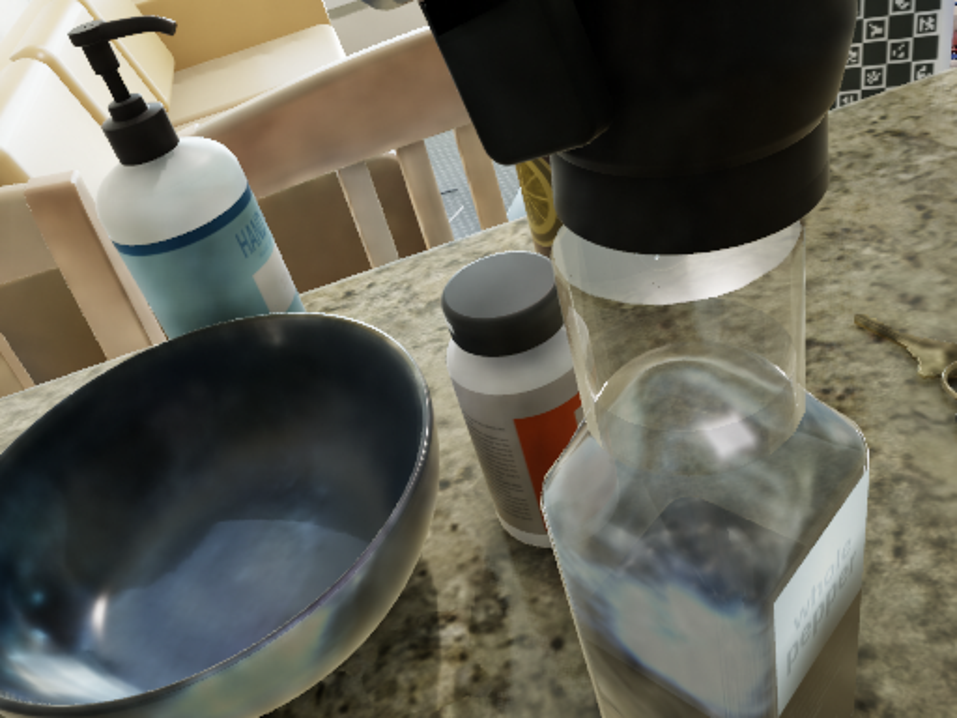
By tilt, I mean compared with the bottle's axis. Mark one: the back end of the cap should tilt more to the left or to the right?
left

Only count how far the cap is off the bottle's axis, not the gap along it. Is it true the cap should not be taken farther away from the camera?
Yes

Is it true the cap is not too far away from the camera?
No

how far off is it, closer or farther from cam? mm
farther, 7.5 mm

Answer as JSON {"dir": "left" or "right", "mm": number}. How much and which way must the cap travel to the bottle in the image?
{"dir": "left", "mm": 3.3}

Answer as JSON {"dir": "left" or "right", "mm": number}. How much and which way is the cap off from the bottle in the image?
{"dir": "right", "mm": 3.3}
